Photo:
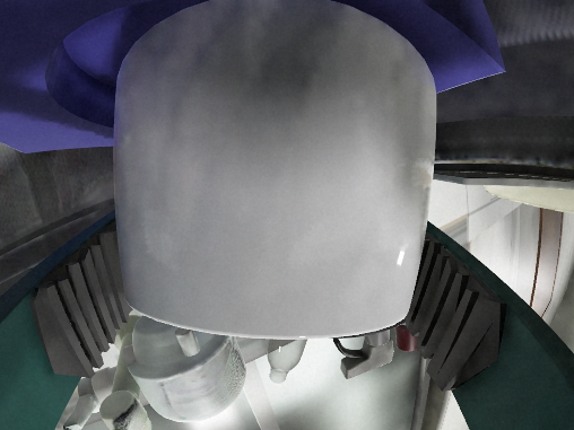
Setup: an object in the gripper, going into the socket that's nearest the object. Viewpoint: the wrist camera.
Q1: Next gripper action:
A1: Swing the object's back end 5° away from the viewer, pivoting on its leading end. Shift the object 23.8 mm to the left and 7.6 mm away from the viewer. Then push it straight in.
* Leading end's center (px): (275, 107)
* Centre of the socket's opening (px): (191, 96)
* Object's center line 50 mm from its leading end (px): (267, 296)
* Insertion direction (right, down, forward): [0.04, -0.99, -0.16]
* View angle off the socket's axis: 65°
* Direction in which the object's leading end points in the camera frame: [0.05, -1.00, -0.08]
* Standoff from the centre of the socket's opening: 5.8 mm
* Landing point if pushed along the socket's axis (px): (276, 89)
